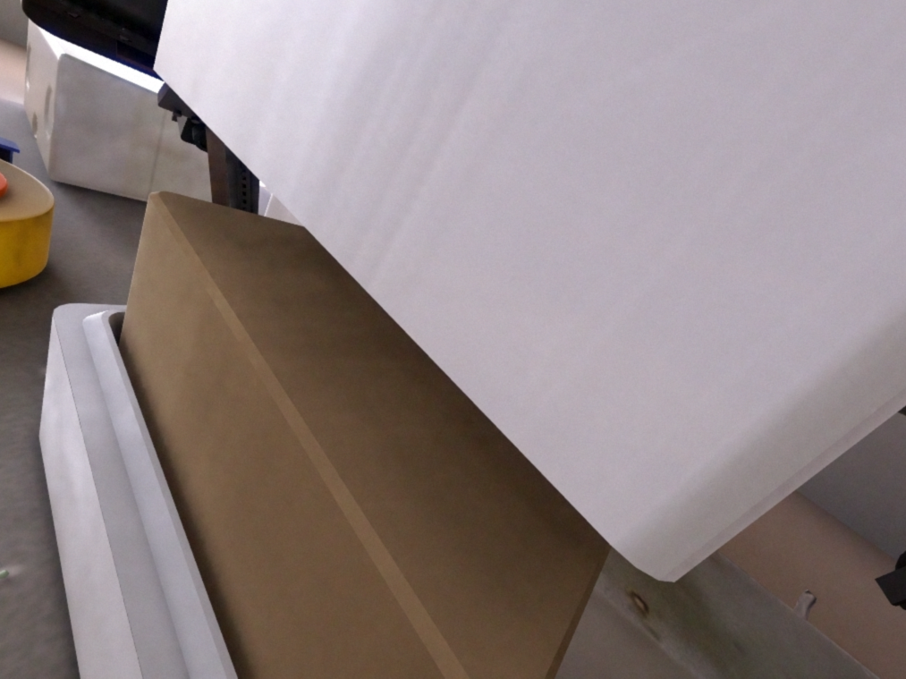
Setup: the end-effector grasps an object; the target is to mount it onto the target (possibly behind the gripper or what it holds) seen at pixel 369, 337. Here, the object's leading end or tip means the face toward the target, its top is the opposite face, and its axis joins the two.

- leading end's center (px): (416, 238)
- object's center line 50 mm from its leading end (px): (486, 108)
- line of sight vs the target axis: 62°
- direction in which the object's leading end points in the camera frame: [-0.51, 0.79, 0.34]
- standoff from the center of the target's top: 32 mm
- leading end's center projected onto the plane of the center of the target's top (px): (381, 306)
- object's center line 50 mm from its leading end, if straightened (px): (484, 105)
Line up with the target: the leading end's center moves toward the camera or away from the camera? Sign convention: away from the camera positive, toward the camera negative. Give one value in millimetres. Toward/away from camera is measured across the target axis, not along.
-30
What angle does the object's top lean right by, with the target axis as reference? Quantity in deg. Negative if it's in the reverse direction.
1
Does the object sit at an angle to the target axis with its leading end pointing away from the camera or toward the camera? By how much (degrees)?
toward, 1°
